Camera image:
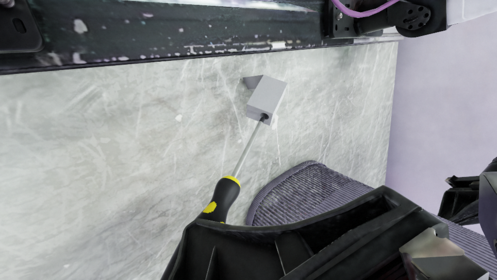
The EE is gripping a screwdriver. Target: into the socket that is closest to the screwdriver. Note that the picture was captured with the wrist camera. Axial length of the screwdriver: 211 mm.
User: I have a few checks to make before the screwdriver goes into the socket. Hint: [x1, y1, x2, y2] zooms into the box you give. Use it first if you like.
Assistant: [230, 80, 330, 180]
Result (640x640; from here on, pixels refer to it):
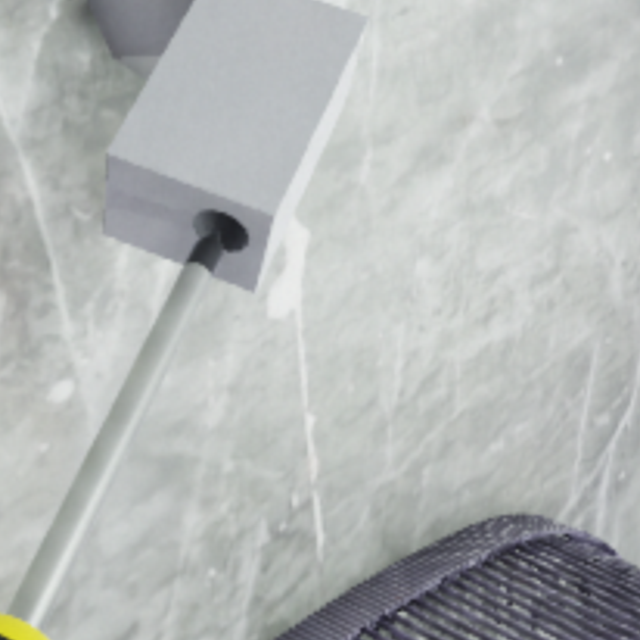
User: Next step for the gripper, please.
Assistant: Swing the screwdriver's rear end 15.0 degrees to the far side, pivoting on its leading end. Then slide it straight in.
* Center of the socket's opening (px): [220, 231]
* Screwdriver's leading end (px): [216, 233]
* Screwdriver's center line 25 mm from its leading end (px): [178, 311]
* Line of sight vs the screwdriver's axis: 39.0 degrees
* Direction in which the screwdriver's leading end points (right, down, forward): [0.33, -0.65, 0.68]
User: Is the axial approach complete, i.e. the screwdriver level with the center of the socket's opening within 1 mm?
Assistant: Yes
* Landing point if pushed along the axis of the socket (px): [218, 230]
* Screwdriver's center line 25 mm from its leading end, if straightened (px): [167, 331]
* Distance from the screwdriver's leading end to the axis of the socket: 0.5 mm
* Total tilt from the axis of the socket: 15.0 degrees
